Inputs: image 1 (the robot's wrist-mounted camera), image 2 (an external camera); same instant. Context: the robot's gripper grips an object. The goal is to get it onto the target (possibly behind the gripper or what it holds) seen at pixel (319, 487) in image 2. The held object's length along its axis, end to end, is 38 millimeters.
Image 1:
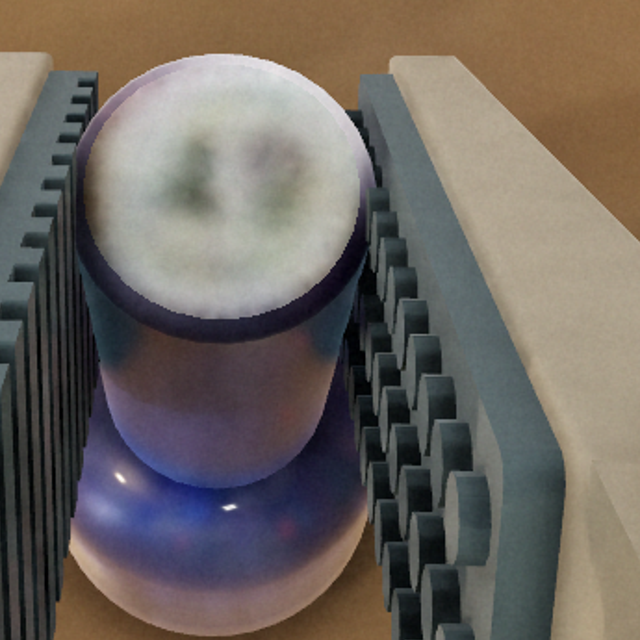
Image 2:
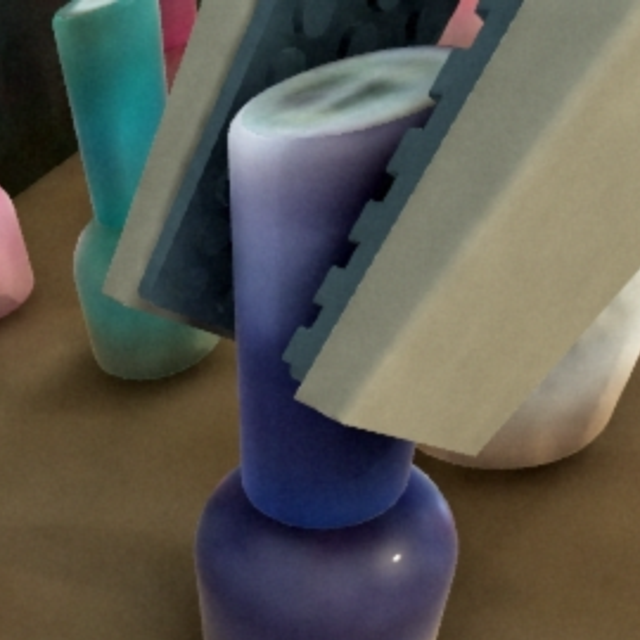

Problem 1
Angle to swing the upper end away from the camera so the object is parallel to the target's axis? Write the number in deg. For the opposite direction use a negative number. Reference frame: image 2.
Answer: -1
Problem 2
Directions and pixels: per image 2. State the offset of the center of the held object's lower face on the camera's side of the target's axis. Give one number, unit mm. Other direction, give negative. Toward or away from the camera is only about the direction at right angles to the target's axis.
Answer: -0.6
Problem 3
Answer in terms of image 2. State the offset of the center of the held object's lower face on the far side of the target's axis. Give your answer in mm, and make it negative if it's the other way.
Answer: +0.6
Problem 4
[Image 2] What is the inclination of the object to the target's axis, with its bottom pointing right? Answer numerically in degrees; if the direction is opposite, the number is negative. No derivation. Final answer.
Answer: -1
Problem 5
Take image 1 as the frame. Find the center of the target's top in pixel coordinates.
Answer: [212, 380]
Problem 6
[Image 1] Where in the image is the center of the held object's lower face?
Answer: [216, 383]
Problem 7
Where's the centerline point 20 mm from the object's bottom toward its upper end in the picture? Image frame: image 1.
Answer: [218, 296]
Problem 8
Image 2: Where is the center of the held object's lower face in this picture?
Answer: [320, 478]
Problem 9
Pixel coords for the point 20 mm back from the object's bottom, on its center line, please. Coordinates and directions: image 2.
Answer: [333, 316]
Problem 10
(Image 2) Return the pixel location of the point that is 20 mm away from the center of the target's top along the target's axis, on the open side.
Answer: [328, 330]
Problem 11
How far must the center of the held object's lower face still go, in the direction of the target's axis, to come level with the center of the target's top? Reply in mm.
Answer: 0.9 mm
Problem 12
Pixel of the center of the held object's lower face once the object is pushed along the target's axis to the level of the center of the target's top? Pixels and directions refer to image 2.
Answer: [320, 483]
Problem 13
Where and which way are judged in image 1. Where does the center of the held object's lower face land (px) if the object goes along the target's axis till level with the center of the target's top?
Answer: [216, 386]
